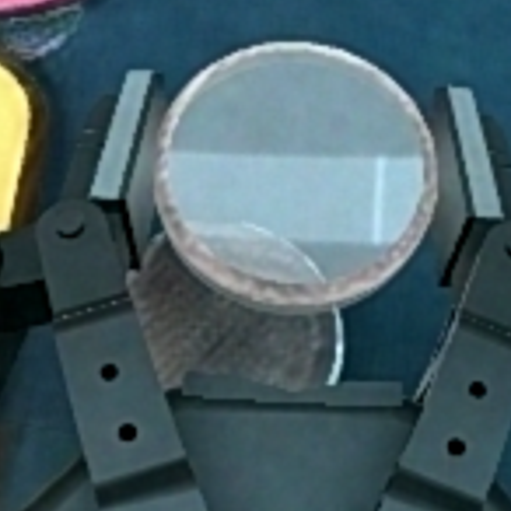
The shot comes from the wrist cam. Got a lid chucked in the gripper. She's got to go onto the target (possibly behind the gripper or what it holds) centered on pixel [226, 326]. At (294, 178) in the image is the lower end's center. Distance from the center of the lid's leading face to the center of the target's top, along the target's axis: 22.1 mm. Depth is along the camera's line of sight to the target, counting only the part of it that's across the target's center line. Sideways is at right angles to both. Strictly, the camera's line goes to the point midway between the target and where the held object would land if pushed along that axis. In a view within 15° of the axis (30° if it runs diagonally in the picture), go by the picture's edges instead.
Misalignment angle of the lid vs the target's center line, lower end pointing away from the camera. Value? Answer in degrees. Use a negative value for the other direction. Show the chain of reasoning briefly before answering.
Lower end at (294, 178)
10 mm back along its center line: (296, 159)
If it were straight, that would be at (305, 154)
The difference has a component of 6.9 px nearer to the camera
At about 4.05 px/mm, that's 6.9 / 4.05 = 1.7 mm
Its back end leans asin(1.7 / 10) = 10° that way, so its lower end points further from the camera
Answer: 10

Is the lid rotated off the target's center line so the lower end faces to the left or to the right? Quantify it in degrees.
right, 7°

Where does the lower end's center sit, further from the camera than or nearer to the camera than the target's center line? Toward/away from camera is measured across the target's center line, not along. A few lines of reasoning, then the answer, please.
Lower end at (294, 178), target at (226, 326)
Gap along the axis ≈ 22.1 mm
Pushed straight on, it lands at (272, 223)
Its miss has a component of 113.8 px further from the camera
Scale that way ≈ 3.89 px/mm
Offset = 113.8 / 3.89 = 29.3 mm
Answer: further

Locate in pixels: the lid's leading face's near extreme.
(236, 302)

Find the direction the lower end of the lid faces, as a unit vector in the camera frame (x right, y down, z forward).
[0.02, 0.41, 0.91]

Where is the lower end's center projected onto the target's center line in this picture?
(242, 294)

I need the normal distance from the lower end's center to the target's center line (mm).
29.2 mm
